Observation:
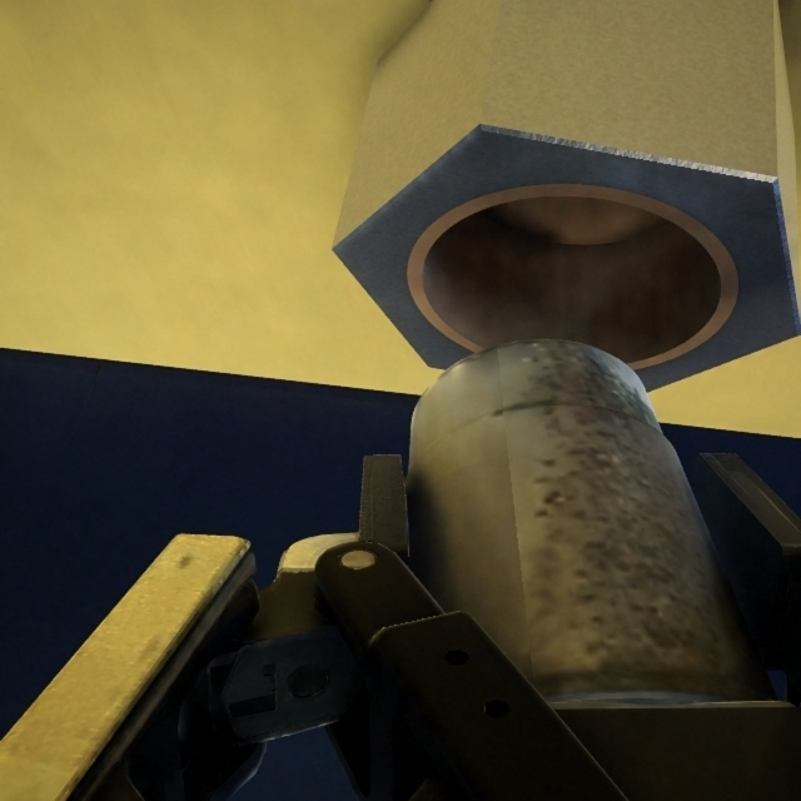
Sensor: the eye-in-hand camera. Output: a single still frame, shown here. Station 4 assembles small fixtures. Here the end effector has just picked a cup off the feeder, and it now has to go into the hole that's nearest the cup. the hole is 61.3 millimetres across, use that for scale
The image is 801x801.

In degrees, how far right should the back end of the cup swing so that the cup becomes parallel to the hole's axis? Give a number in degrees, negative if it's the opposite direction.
-12
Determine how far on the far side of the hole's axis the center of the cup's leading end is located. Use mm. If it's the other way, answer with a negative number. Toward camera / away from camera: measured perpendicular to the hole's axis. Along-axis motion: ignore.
11.1
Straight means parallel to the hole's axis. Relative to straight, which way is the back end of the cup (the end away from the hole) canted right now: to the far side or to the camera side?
Camera side
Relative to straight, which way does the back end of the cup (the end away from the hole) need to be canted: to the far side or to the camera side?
Far side
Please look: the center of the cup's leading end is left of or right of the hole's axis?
Left
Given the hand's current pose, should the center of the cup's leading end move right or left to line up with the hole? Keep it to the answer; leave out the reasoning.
Right
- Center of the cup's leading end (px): [527, 415]
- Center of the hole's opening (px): [565, 294]
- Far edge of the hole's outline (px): [556, 366]
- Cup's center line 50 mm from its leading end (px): [560, 644]
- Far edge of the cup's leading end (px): [525, 481]
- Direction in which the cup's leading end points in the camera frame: [-0.02, -0.77, 0.64]
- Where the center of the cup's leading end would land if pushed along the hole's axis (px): [538, 320]
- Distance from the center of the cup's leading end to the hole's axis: 12.3 mm
